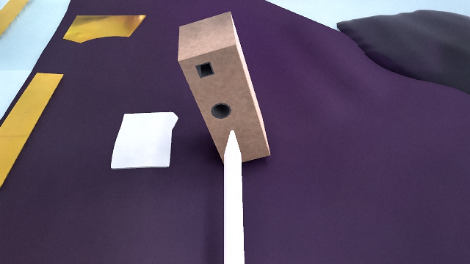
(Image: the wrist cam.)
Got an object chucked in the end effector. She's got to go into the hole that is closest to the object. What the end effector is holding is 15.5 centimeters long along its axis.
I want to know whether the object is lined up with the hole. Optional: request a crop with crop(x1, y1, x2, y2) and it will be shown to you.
crop(160, 60, 290, 190)
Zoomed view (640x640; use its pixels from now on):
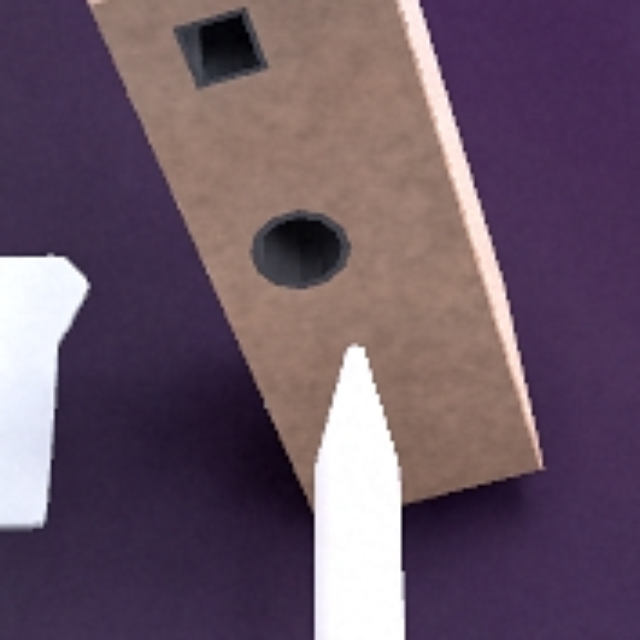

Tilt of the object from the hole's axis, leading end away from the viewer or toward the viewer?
Toward

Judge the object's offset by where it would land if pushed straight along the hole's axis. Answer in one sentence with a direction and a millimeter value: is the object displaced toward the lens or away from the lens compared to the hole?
It is displaced 6 mm toward the lens.

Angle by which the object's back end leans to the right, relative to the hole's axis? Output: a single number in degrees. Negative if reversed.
-5

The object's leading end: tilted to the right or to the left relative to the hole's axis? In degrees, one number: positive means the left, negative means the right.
-5
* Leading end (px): (355,347)
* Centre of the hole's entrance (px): (300,250)
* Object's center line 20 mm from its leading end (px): (357,508)
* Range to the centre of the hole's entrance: 22.3 cm
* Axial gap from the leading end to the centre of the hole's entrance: 25 mm
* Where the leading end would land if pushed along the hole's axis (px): (337,206)
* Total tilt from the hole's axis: 13°
